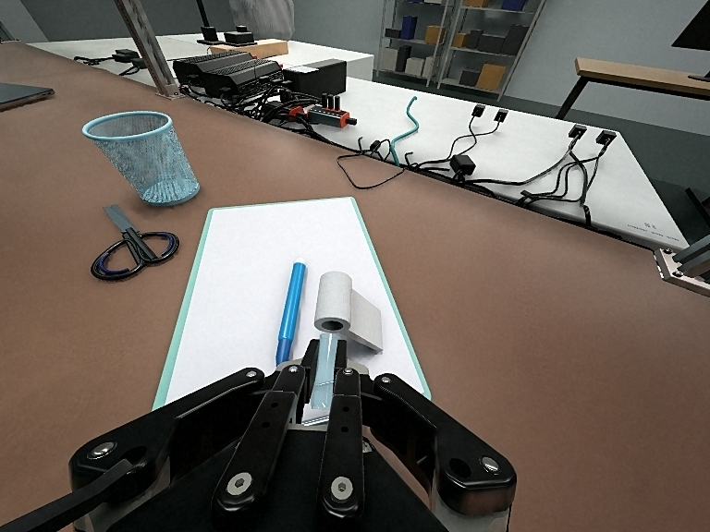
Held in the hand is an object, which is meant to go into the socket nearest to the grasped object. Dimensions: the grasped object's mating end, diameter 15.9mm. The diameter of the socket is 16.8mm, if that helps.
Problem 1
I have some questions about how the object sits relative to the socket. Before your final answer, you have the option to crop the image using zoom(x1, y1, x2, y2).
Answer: zoom(270, 300, 400, 430)
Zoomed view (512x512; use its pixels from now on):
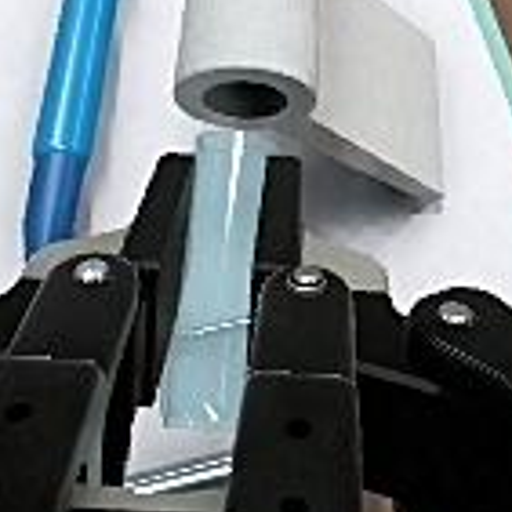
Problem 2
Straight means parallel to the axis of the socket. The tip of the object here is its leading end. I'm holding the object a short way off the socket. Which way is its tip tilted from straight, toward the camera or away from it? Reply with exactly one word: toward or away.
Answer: toward
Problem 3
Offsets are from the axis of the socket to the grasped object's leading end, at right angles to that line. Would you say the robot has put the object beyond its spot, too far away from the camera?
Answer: No
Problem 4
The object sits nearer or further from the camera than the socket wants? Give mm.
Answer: Nearer, 3.3 mm.
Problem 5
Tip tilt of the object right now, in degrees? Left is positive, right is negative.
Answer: -2°
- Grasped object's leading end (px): (237, 142)
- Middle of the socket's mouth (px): (245, 100)
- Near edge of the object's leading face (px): (238, 130)
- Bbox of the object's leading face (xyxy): [195, 130, 279, 153]
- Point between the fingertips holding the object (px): (229, 208)
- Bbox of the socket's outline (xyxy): [202, 81, 288, 118]
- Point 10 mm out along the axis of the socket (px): (241, 150)
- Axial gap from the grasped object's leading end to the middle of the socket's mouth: 9.9 mm
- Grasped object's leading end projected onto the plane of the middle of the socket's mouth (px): (242, 93)
